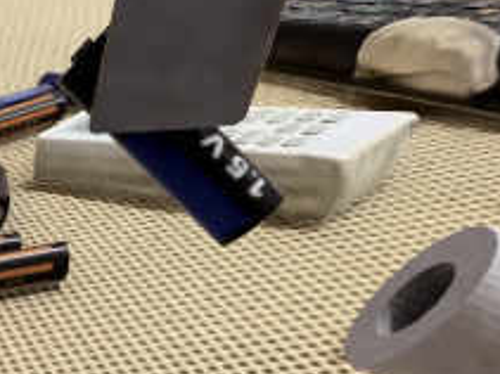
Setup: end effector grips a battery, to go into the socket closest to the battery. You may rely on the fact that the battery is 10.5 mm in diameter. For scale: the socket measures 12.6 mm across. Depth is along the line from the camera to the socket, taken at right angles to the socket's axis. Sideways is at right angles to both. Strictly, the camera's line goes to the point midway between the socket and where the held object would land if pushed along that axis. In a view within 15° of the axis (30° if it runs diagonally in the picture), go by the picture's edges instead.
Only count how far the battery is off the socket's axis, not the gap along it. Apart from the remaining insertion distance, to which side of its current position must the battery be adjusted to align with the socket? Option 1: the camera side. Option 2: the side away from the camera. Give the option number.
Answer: 1
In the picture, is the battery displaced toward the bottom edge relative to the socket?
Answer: No
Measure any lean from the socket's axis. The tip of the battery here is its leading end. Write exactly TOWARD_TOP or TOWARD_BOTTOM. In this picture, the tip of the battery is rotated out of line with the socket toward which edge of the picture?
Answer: TOWARD_BOTTOM
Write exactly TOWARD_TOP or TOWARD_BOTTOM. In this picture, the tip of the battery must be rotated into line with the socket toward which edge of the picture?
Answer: TOWARD_TOP
